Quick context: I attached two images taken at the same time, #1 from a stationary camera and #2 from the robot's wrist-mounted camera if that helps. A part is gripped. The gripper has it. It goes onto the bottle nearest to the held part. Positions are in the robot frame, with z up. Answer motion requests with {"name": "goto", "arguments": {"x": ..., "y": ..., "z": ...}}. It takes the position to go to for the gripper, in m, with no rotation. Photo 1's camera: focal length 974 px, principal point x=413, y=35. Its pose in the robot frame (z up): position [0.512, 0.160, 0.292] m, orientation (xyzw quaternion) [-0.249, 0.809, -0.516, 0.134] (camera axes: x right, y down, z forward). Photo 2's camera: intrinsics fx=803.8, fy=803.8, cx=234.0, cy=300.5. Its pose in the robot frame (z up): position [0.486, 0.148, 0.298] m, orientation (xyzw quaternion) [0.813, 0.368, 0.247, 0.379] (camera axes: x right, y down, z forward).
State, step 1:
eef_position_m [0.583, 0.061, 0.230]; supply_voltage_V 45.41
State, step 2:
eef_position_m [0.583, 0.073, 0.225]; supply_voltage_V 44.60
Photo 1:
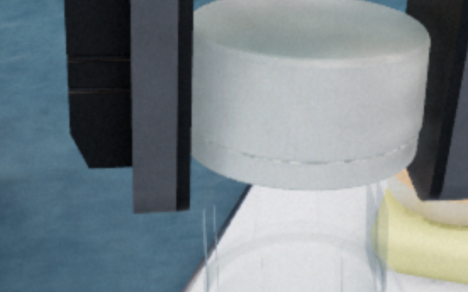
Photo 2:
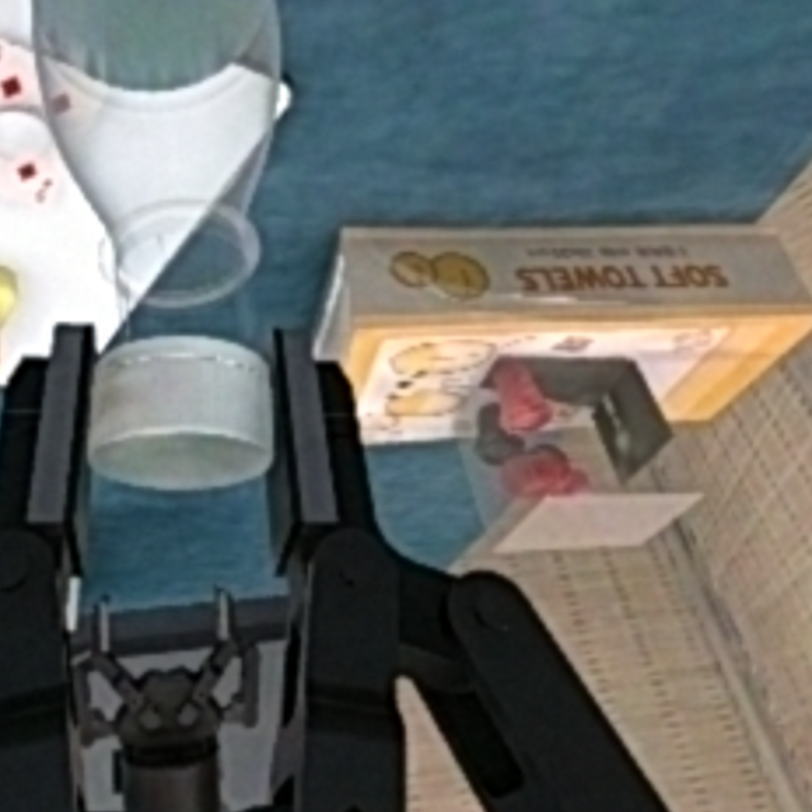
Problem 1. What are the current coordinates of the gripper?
[0.583, 0.073, 0.225]
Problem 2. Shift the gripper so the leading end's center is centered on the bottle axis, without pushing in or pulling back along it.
{"name": "goto", "arguments": {"x": 0.582, "y": 0.076, "z": 0.225}}
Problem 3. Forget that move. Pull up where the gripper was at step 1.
[0.583, 0.061, 0.230]
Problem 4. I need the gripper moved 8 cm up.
{"name": "goto", "arguments": {"x": 0.583, "y": 0.073, "z": 0.305}}
